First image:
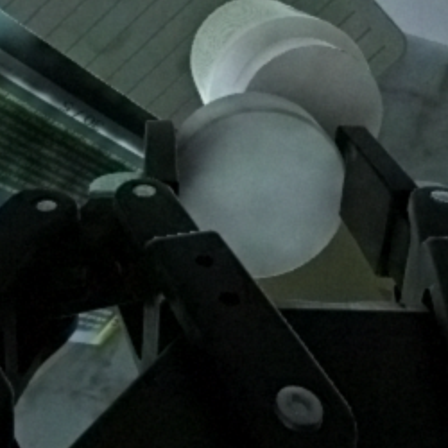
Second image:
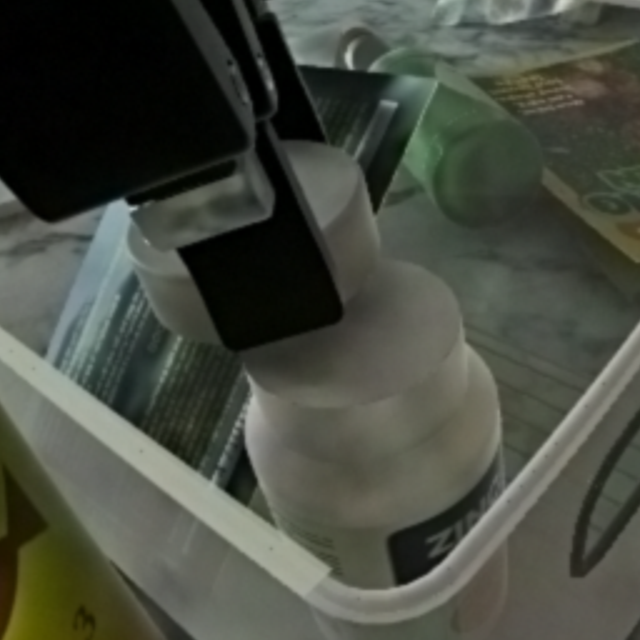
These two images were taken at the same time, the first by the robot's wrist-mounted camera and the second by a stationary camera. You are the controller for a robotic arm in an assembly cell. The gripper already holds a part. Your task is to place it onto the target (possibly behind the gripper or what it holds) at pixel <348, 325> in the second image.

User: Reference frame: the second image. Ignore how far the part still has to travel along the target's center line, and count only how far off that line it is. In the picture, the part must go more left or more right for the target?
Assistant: More right
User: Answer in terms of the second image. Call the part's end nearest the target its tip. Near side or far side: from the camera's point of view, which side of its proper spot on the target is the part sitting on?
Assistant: Far side
